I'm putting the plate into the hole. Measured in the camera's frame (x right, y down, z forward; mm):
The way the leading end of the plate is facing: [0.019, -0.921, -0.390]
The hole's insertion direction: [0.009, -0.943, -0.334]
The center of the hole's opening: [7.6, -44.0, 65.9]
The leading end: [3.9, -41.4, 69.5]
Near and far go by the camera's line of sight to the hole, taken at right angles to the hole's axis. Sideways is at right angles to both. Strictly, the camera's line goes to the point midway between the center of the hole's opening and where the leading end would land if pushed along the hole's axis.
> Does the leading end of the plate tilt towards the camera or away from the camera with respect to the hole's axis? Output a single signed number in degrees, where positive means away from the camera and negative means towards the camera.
-3
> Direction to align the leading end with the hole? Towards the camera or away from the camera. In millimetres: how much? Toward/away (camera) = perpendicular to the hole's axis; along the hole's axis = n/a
2.2 mm towards
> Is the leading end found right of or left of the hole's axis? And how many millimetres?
3.8 mm left
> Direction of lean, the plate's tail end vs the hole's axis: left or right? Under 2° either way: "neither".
neither
